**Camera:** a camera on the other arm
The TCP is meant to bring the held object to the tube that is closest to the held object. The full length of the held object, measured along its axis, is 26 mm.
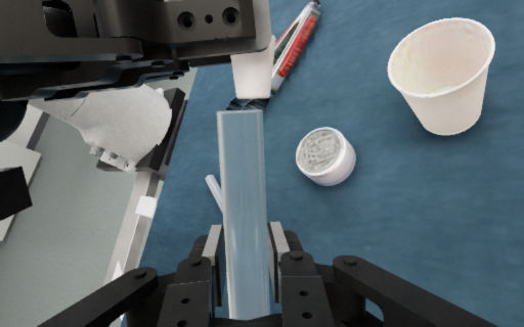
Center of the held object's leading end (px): (253, 98)
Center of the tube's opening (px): (239, 110)
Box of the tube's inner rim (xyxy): [219, 109, 259, 111]
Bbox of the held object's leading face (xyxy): [236, 97, 270, 98]
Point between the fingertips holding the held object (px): (249, 30)
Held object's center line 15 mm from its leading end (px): (252, 63)
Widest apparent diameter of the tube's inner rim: 41 px
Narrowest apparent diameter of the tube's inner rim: 1 px
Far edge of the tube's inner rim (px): (239, 110)
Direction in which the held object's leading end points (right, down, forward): [0.02, 0.98, 0.20]
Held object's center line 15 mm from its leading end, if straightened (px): (251, 64)
